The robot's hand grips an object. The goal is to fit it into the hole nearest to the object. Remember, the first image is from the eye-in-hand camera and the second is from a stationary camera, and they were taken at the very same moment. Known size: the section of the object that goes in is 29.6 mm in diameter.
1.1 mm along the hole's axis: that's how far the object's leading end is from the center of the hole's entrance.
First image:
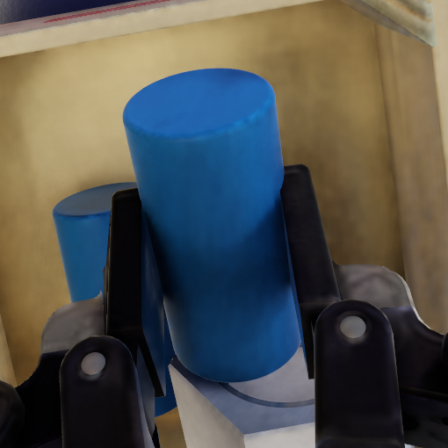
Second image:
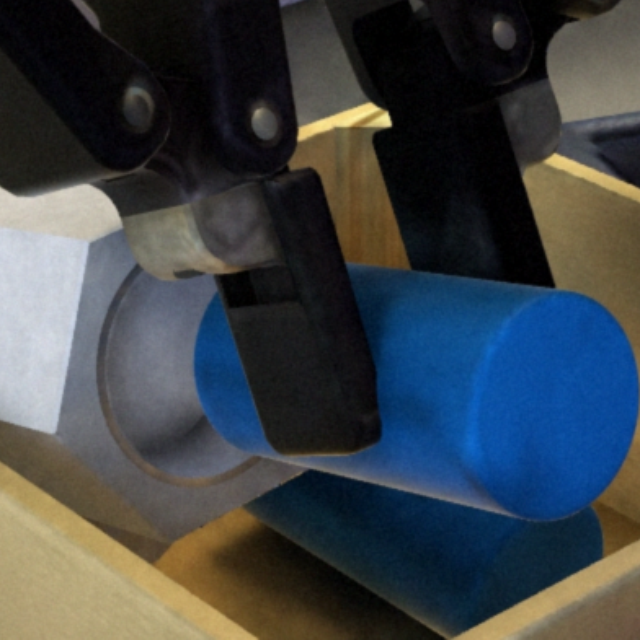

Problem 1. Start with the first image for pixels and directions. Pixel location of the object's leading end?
(237, 335)

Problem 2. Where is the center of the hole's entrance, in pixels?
(287, 342)

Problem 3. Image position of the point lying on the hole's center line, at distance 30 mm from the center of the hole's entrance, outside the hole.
(272, 231)

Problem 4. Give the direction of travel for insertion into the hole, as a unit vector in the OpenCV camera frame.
[0.17, 0.88, 0.44]

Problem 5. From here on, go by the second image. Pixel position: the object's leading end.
(272, 354)

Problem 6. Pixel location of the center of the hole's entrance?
(205, 358)

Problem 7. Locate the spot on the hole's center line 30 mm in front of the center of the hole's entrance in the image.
(337, 386)

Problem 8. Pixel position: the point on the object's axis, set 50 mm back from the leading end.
(506, 398)

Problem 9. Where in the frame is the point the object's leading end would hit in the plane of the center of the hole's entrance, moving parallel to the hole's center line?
(268, 354)

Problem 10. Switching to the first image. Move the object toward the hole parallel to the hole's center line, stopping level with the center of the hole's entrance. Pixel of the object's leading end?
(238, 339)

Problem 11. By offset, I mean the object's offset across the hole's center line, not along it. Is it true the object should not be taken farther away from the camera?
Yes

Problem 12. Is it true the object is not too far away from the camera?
No

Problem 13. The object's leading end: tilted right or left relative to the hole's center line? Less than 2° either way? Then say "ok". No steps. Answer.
ok

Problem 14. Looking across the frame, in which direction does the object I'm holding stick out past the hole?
To the left.

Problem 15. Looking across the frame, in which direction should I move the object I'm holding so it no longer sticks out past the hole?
To the right.

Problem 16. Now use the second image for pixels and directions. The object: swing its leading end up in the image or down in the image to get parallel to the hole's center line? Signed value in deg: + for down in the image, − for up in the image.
-1
